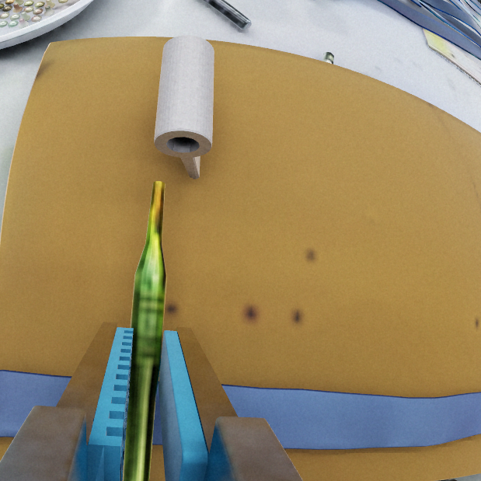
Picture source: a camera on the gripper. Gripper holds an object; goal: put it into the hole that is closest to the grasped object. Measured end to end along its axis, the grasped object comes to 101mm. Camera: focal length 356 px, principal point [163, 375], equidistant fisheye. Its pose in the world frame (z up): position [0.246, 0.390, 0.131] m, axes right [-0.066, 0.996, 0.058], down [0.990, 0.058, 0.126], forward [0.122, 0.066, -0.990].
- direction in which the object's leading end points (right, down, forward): [0.08, -0.99, -0.11]
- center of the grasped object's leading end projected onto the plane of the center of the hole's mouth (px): [162, 142]

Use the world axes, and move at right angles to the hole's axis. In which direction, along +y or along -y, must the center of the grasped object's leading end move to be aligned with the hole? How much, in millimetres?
+y, 5.5 mm

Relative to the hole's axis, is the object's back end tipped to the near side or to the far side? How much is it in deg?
near side, 1 degree

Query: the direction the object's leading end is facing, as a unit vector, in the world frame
[-1.00, 0.01, -0.02]
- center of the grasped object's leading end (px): [159, 183]

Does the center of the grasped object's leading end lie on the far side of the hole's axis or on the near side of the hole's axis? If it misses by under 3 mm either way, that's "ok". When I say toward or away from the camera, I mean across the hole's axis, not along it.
ok

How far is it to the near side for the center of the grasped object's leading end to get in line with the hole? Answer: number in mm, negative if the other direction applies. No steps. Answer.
-0.5

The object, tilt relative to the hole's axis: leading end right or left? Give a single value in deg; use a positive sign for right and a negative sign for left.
1
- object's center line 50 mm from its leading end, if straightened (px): [145, 375]
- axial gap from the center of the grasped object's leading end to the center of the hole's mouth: 12.8 mm
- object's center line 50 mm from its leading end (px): [143, 375]
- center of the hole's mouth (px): [182, 145]

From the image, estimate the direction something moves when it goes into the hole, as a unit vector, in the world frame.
[-1.00, 0.00, 0.00]
